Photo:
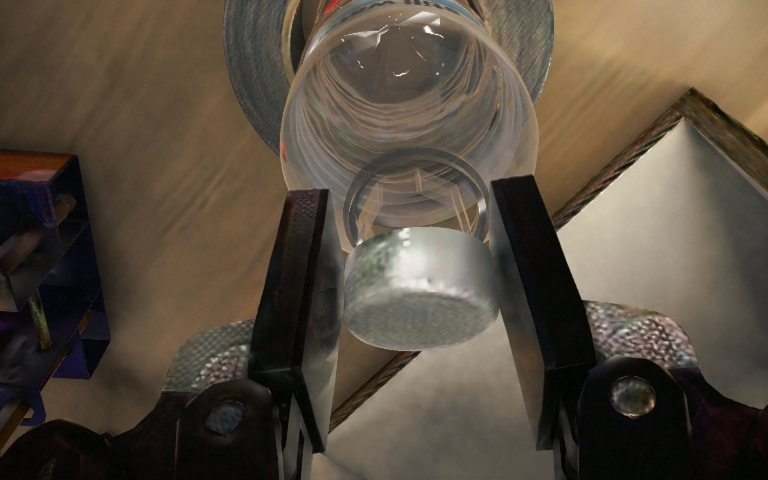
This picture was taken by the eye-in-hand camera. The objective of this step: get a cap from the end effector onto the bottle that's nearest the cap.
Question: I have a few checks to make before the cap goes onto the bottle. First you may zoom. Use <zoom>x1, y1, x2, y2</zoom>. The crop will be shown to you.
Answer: <zoom>320, 190, 550, 420</zoom>
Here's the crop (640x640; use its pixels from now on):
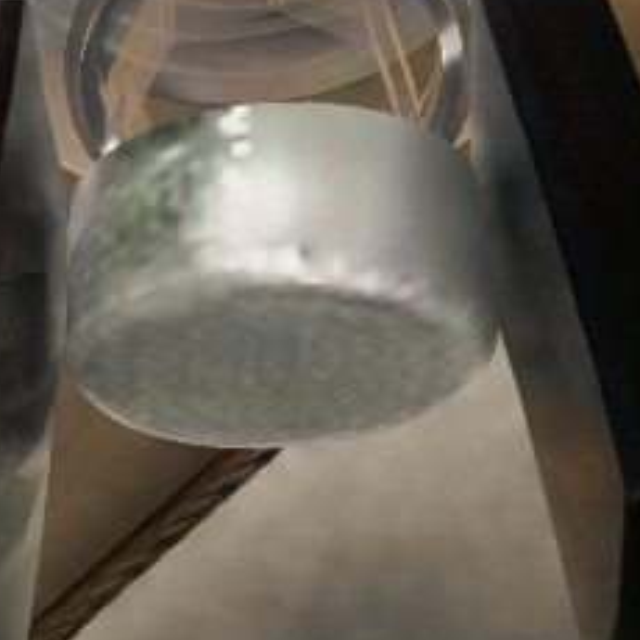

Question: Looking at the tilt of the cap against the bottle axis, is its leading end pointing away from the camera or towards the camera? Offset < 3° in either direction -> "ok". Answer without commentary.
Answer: towards
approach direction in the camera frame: [-0.01, -0.51, 0.86]
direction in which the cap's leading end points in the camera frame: [-0.05, -0.86, 0.51]
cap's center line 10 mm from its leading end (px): (285, 360)
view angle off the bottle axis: 31°
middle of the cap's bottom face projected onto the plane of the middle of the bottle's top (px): (266, 138)
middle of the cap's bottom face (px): (273, 212)
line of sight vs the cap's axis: 62°
